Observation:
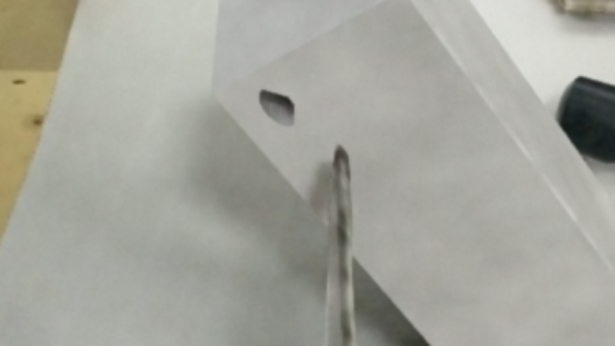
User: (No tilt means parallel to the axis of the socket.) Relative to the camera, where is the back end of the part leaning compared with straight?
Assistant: Toward the camera
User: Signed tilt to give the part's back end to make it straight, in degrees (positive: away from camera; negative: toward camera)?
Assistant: +3°
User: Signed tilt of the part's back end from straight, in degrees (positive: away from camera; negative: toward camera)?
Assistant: -3°
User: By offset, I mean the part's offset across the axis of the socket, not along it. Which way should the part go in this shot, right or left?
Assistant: It should go left.
